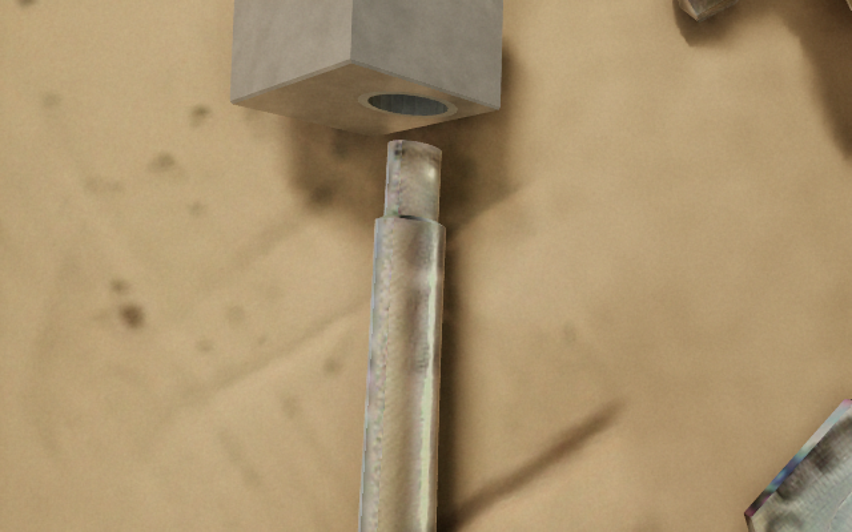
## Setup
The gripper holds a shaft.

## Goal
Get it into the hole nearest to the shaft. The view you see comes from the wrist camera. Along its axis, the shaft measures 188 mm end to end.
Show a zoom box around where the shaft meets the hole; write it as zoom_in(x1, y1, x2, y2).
zoom_in(160, 30, 590, 460)
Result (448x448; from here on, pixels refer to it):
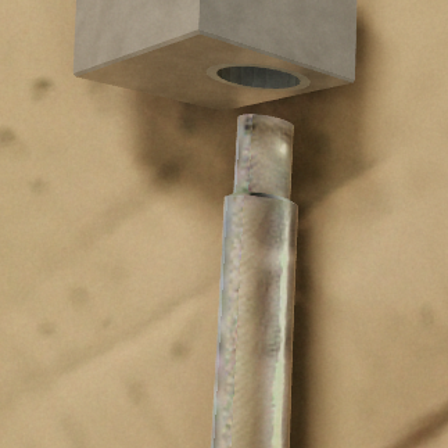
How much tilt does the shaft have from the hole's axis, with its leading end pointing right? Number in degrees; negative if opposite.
+0.8
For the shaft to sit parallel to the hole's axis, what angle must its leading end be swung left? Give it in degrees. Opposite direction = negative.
+0.8
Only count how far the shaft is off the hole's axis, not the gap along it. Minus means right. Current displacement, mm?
-1.6 mm
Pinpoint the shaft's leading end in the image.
[266, 120]
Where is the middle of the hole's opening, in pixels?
[259, 78]
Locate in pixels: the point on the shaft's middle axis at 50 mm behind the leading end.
[254, 373]
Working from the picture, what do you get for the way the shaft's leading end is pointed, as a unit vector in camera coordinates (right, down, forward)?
[0.04, -1.00, 0.06]
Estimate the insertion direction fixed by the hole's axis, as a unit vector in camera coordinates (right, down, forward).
[0.03, -1.00, 0.04]
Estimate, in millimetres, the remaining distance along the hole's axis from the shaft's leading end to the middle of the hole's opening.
8.6 mm
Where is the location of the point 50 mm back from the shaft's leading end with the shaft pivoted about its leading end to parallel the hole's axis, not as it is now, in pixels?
[257, 373]
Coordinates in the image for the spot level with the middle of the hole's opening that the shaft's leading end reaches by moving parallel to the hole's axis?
[267, 78]
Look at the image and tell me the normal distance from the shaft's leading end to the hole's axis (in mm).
1.6 mm
